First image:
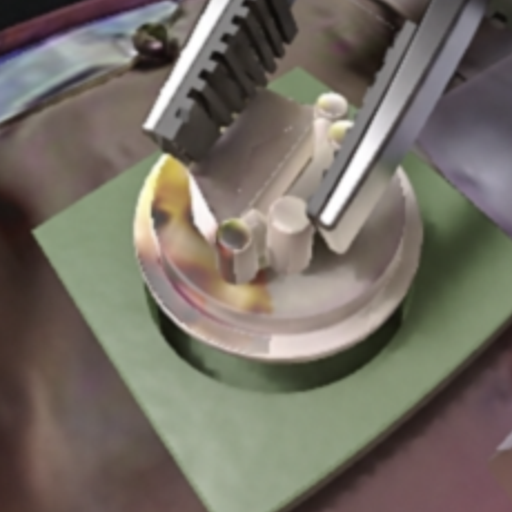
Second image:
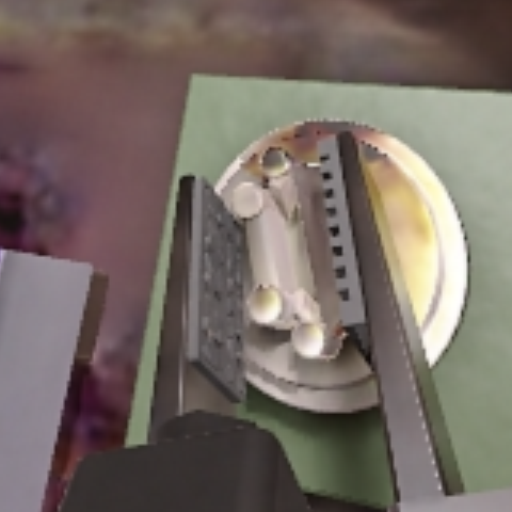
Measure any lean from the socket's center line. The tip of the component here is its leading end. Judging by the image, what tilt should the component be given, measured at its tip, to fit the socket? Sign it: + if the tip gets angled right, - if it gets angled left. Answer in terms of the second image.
-5°
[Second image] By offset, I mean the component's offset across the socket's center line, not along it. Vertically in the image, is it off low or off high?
Low
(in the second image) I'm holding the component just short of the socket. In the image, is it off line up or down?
down
